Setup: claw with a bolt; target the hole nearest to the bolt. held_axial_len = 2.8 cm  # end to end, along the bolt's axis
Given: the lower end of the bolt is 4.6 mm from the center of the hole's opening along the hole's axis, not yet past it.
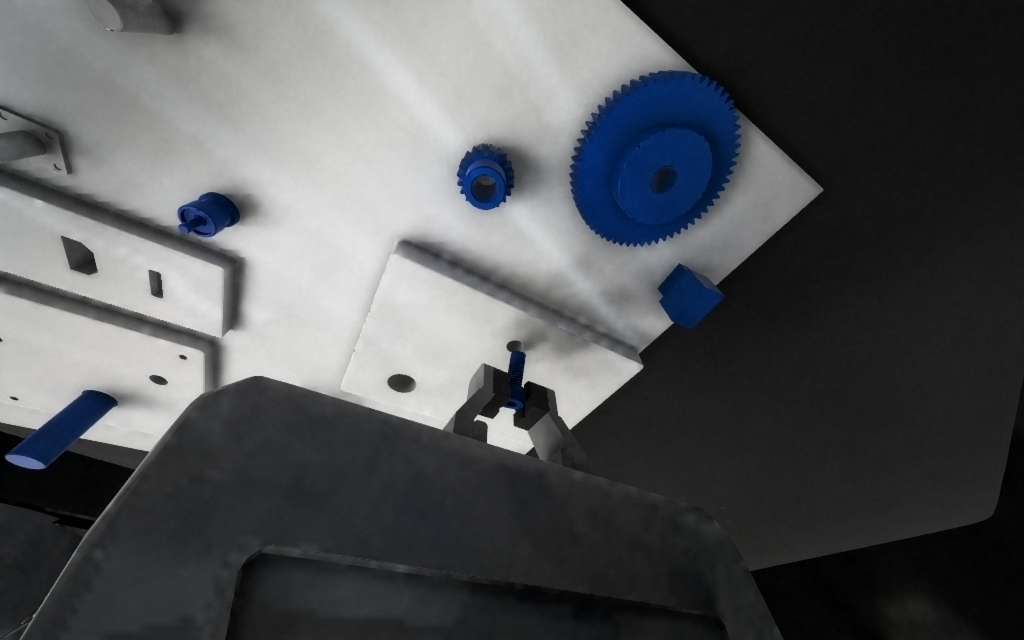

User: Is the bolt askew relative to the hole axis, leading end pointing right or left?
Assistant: Right
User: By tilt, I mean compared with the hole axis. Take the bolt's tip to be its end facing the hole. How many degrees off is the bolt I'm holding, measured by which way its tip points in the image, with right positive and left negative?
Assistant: 10°
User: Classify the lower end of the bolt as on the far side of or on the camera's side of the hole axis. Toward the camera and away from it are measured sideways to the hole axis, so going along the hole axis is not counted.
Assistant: Far side
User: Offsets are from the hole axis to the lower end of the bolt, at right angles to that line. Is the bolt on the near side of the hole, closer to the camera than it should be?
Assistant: No
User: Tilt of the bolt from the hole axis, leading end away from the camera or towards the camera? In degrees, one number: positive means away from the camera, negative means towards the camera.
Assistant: -14
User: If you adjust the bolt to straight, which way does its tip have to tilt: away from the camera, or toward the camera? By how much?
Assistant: Away from the camera, 14 degrees
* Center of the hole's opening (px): (514,346)
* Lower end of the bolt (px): (518,354)
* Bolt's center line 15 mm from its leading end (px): (514,379)
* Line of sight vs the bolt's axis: 60°
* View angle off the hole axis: 44°
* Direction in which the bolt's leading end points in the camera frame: [0.14, -0.80, 0.59]
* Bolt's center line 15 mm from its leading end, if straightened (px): (519,375)
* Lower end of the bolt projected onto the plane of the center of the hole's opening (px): (518,348)
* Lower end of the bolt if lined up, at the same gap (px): (515,352)
